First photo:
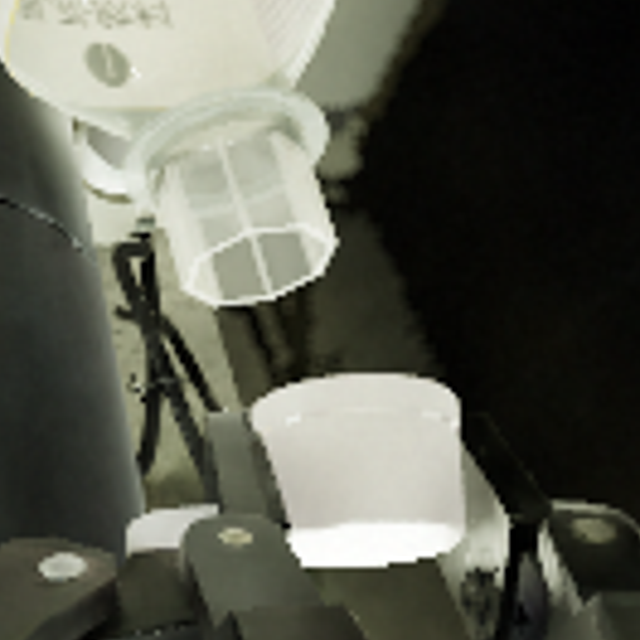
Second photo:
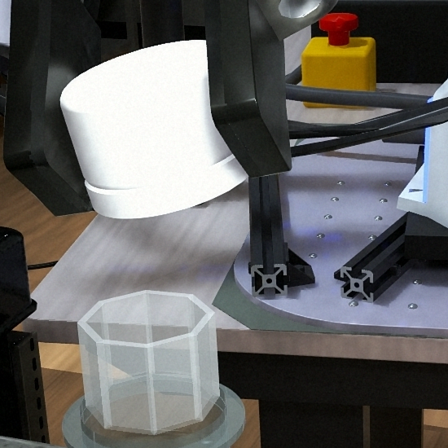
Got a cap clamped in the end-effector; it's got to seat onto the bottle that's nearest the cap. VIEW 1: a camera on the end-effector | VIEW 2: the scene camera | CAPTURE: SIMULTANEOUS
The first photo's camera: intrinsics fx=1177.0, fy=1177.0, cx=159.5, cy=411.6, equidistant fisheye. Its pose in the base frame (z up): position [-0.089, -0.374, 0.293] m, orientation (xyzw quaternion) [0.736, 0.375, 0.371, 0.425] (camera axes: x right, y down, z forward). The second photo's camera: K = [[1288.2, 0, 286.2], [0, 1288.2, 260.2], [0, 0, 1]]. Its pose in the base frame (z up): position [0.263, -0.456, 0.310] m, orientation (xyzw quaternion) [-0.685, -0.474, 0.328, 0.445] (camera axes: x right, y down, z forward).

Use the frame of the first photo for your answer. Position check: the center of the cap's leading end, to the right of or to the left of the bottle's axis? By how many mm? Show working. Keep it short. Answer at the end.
Leading end at [353, 409], bottle at [260, 267]
Gap along the axis ≈ 25.2 mm
Pushed straight on, it lands at [304, 255]
Its miss has a component of 45.8 px right
Scale that way ≈ 6.73 px/mm
Offset = 45.8 / 6.73 = 6.8 mm
Answer: 6.8 mm right
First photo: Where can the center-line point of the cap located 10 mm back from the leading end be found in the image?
[358, 478]
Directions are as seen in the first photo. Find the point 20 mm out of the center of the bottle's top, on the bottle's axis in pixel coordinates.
[297, 388]
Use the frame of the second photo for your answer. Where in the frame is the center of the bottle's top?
[146, 317]
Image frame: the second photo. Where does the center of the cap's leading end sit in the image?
[176, 180]
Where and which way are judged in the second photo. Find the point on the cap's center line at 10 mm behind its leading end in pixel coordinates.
[159, 125]
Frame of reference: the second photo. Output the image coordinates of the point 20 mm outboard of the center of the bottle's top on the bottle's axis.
[137, 210]
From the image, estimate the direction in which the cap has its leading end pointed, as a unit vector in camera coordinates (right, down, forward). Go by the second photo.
[0.25, 0.88, 0.41]
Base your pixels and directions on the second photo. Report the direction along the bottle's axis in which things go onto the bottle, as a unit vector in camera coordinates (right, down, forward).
[0.03, 0.92, 0.39]
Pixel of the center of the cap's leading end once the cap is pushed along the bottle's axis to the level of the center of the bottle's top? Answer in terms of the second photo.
[185, 316]
